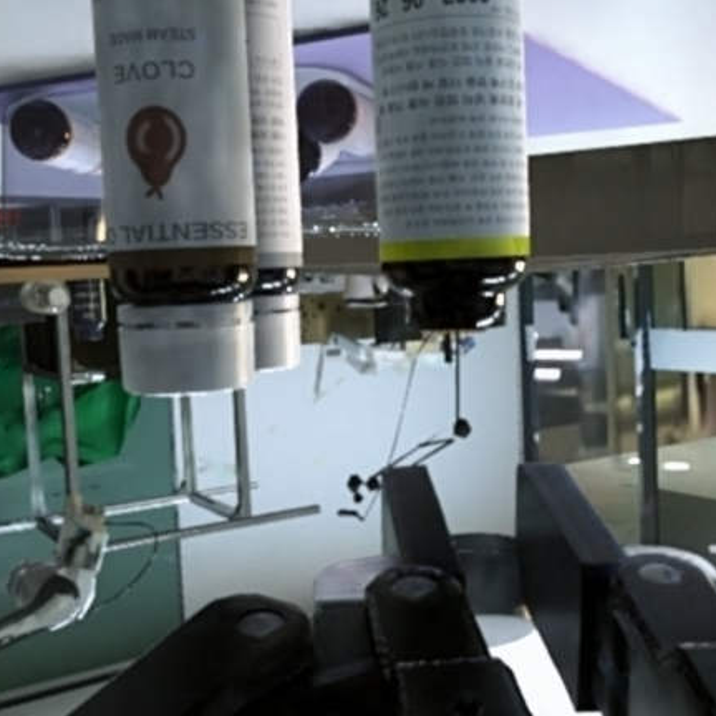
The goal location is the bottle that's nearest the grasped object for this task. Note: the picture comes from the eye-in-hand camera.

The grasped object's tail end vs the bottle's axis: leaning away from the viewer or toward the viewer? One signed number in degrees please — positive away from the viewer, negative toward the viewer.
-35.1
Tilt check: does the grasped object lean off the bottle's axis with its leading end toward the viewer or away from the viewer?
Away
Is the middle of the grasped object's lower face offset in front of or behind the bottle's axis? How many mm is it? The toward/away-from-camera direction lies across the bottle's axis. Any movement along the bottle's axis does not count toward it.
Unclear from this view: somewhere between 1 mm in front and 17 mm behind. I'd look again from closer, or from another side.
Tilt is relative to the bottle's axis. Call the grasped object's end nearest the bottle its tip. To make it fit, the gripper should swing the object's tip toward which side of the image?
Right
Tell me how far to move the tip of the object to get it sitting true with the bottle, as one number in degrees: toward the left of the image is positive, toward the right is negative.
-4.2°
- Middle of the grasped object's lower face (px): (463, 554)
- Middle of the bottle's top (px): (456, 327)
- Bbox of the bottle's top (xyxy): [407, 323, 506, 330]
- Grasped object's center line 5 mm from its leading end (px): (467, 582)
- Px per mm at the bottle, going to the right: 6.3
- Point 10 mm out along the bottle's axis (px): (458, 388)
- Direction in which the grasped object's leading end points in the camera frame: [-0.05, -0.86, 0.51]
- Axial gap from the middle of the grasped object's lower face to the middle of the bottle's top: 39 mm
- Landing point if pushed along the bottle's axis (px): (455, 324)
